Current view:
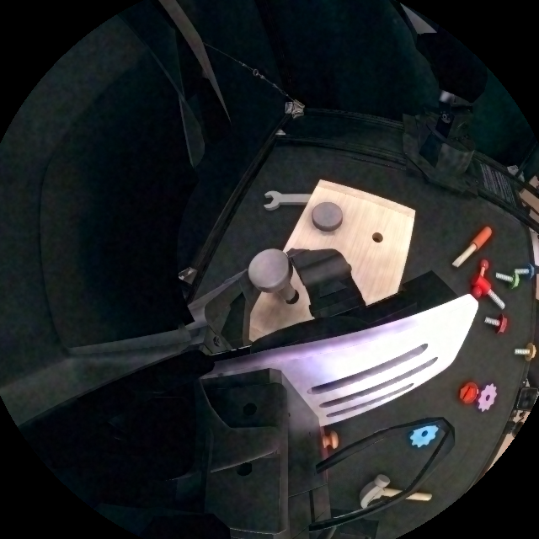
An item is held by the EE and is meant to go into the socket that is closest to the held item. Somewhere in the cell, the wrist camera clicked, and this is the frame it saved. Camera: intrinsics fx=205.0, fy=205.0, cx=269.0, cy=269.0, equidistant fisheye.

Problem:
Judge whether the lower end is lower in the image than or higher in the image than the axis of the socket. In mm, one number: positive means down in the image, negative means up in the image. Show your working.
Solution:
Lower end at (288, 293), socket at (291, 296)
Gap along the axis ≈ 2.7 mm
Pushed straight in, it lands at (288, 294)
Its miss has a component of 2.5 px up in the image
Scale that way ≈ 0.99 px/mm
Offset = 2.5 / 0.99 = 2.5 mm
=> -2.5
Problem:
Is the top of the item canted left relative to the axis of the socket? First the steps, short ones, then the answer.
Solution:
Lower end at (288, 293)
50 mm back along its center line: (270, 269)
If it were straight, that would be at (276, 277)
The difference has a component of 6.6 px left
At about 1.29 px/mm, that's 6.6 / 1.29 = 5.1 mm
Its top leans asin(5.1 / 50) = 6° that way, so its lower end points right
=> yes
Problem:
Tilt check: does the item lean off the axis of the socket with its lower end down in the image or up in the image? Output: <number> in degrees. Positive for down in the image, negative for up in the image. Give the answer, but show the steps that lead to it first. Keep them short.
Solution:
Lower end at (288, 293)
50 mm back along its center line: (270, 269)
If it were straight, that would be at (276, 277)
The difference has a component of 9.1 px up in the image
At about 1.25 px/mm, that's 9.1 / 1.25 = 7.3 mm
Its top leans asin(7.3 / 50) = 8° that way, so its lower end points down in the image
=> 8
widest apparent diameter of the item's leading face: 15 px
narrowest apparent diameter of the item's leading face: 13 px
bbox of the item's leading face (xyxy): [281, 286, 295, 300]
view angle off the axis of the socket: 16 degrees
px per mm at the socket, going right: 1.0
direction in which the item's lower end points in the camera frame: [0.35, 0.46, 0.82]
